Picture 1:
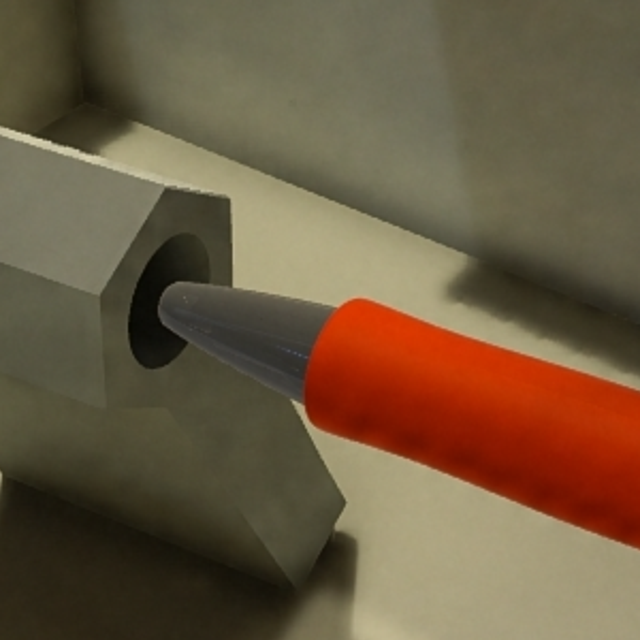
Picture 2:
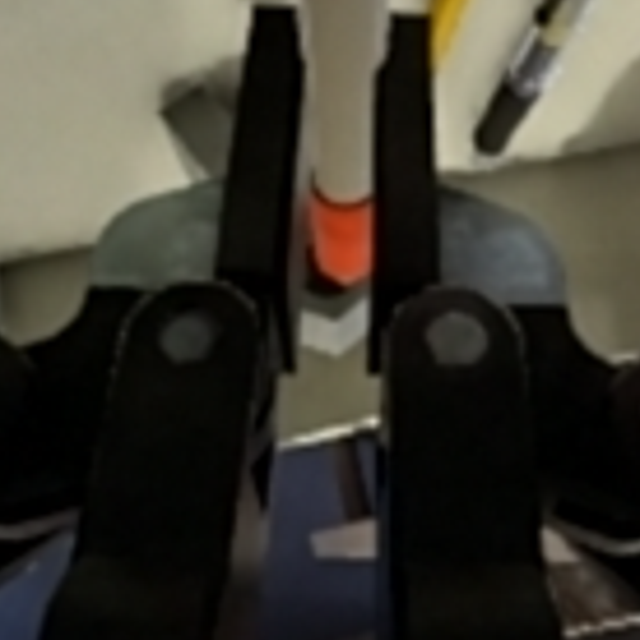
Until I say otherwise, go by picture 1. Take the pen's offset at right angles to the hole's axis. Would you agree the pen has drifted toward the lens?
Yes
